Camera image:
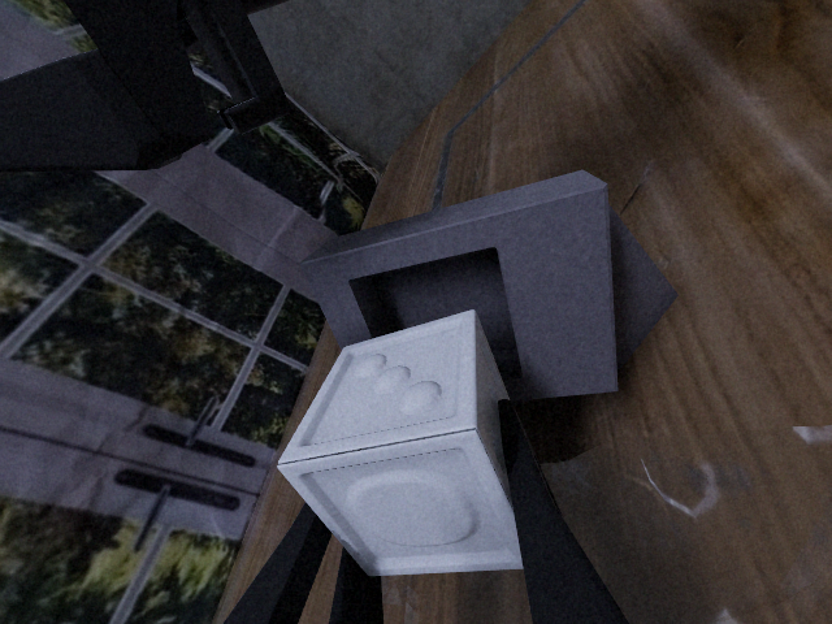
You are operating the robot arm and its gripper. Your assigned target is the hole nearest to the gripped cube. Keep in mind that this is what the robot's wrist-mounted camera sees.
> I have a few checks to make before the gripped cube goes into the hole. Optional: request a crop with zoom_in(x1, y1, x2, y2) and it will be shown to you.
zoom_in(150, 120, 590, 560)
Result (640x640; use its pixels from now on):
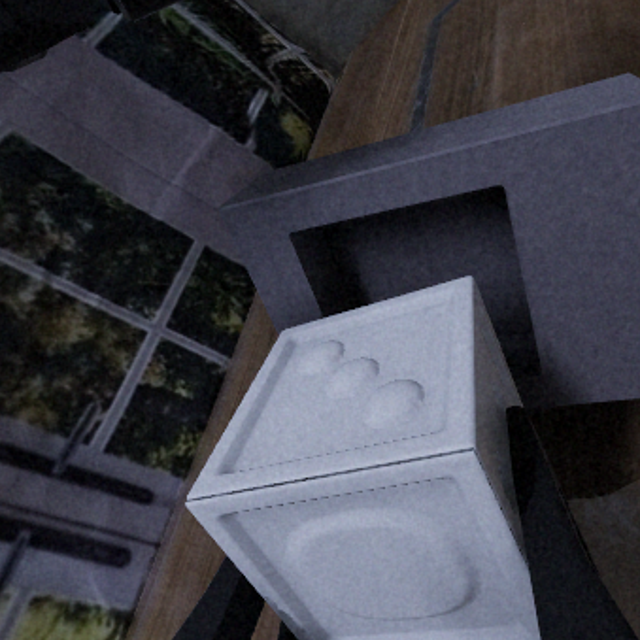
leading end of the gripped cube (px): (410, 382)
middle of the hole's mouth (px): (418, 306)
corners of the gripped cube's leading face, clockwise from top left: (281, 328), (473, 272), (534, 434), (362, 466)
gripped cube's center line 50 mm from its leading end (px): (382, 562)
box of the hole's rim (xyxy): [287, 183, 542, 395]
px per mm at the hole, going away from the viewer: 3.2
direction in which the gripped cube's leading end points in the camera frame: [0.14, -0.48, 0.87]
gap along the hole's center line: 5.4 mm
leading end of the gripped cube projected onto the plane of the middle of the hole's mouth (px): (413, 369)
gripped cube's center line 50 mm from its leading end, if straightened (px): (372, 563)
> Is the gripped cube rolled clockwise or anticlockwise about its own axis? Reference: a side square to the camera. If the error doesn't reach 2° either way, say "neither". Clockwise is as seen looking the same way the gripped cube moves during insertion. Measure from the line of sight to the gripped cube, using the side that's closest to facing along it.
anticlockwise
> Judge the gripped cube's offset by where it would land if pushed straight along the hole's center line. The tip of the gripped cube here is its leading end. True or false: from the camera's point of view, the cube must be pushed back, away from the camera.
False
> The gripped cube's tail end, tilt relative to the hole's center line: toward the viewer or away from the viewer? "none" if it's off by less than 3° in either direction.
none
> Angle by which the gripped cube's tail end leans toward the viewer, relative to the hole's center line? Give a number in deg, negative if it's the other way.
+1
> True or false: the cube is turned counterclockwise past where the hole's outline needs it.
True
